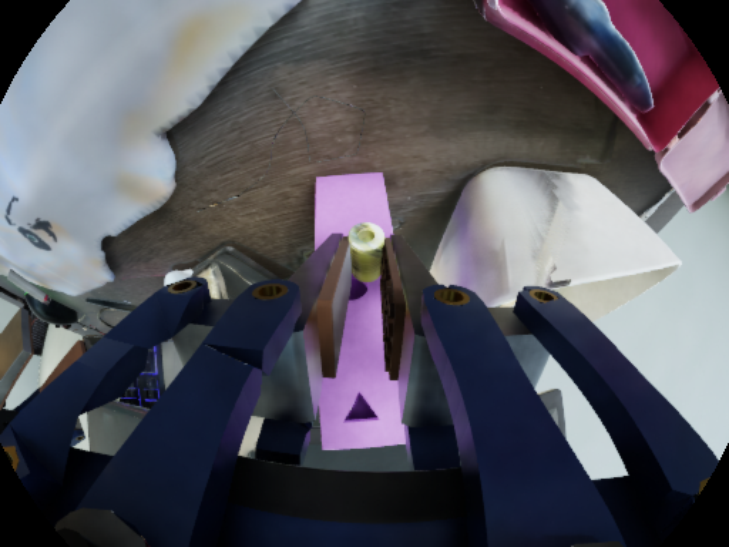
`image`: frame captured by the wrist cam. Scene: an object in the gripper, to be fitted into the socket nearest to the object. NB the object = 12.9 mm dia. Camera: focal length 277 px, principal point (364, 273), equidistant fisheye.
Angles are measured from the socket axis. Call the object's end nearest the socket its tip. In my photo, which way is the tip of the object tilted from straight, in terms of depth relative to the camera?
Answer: Toward the camera
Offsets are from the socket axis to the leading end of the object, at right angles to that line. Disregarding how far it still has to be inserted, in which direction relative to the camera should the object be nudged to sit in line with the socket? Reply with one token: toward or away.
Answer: toward
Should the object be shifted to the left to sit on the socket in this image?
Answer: Yes
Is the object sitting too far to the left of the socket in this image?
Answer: No
